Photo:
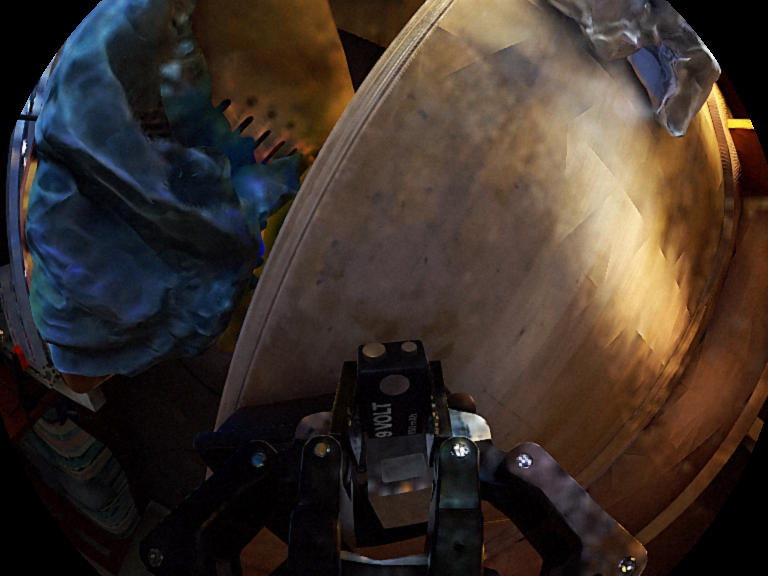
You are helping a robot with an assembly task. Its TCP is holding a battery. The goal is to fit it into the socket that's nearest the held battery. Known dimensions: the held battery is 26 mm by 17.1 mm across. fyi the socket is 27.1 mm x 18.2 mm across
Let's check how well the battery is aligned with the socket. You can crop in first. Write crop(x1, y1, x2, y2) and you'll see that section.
crop(280, 320, 510, 550)
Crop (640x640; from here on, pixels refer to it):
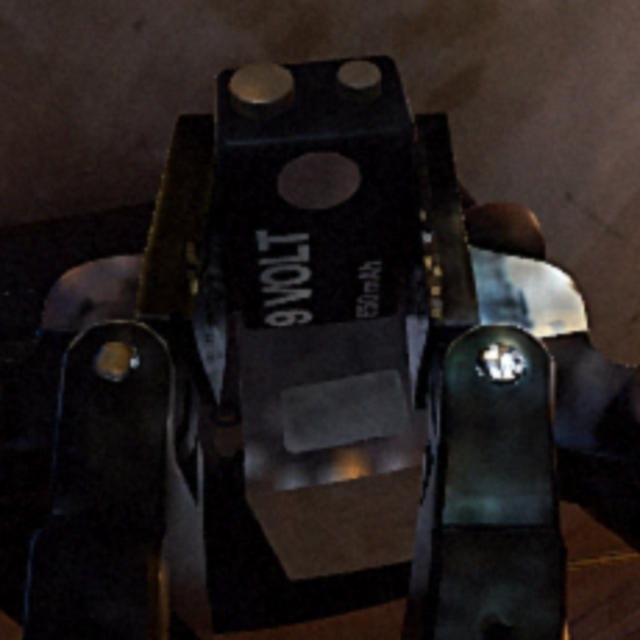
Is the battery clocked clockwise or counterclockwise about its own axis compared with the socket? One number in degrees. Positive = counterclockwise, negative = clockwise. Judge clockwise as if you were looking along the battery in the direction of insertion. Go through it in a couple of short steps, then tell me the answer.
Across its leading end, its midline runs from (241, 295) to (391, 280)
Matched to the socket, that would run from (241, 296) to (391, 279)
So it's rolled about 1° clockwise
Answer: -1
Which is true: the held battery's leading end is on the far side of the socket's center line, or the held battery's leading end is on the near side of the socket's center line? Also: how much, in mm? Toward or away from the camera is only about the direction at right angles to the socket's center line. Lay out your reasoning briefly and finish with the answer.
Leading end at (316, 289), socket at (343, 410)
Gap along the axis ≈ 48.7 mm
Pushed straight in, it lands at (353, 433)
Its miss has a component of 24.6 px to the near side
Scale that way ≈ 3.64 px/mm
Offset = 24.6 / 3.64 = 6.8 mm
Answer: 6.8 mm to the near side
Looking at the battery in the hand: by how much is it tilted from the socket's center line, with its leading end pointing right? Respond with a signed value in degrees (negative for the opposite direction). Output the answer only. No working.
-7
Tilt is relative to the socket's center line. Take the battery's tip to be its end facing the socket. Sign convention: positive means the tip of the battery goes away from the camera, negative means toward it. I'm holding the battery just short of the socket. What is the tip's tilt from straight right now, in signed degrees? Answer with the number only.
9
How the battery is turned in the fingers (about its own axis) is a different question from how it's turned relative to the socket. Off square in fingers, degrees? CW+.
-7°
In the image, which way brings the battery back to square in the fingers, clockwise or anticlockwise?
clockwise
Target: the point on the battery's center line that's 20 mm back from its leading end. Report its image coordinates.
(314, 216)
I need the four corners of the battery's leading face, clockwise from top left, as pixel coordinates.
(239, 257), (383, 244), (400, 320), (243, 335)
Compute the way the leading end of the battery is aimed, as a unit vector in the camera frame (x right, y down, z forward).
[0.04, 0.89, 0.45]
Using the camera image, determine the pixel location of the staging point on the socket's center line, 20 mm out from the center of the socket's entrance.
(330, 358)
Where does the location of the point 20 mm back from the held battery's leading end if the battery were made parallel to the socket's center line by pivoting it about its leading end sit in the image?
(296, 205)
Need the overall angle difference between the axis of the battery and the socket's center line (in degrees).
11
